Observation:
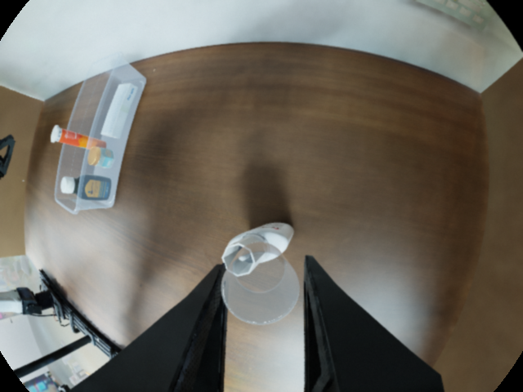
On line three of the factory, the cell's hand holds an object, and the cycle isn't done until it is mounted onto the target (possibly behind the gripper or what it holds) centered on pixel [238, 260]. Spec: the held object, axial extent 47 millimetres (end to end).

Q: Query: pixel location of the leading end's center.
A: (259, 268)
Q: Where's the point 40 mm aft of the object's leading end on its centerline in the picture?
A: (260, 286)
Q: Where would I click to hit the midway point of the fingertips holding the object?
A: (262, 275)
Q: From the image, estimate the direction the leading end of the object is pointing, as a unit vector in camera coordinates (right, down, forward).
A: [-0.01, 0.15, 0.99]
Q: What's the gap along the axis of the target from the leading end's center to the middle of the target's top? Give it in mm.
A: 25.9 mm
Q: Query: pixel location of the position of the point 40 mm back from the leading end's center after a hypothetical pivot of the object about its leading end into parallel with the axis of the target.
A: (237, 294)
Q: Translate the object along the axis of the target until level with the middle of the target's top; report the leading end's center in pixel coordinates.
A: (268, 257)
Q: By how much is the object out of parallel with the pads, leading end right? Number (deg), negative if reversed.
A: 0.0
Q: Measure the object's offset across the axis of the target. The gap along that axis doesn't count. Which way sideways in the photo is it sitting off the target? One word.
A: right
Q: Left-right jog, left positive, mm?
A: 22.4 mm
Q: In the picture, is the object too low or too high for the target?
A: It's too high in the picture.
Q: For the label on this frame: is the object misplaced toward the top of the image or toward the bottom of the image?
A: Top
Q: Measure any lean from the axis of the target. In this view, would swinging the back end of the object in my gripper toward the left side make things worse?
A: No
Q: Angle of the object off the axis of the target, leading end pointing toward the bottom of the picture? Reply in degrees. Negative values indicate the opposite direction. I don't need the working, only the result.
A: +6.3
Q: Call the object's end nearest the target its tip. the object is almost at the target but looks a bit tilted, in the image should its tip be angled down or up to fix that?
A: its tip should be angled up.
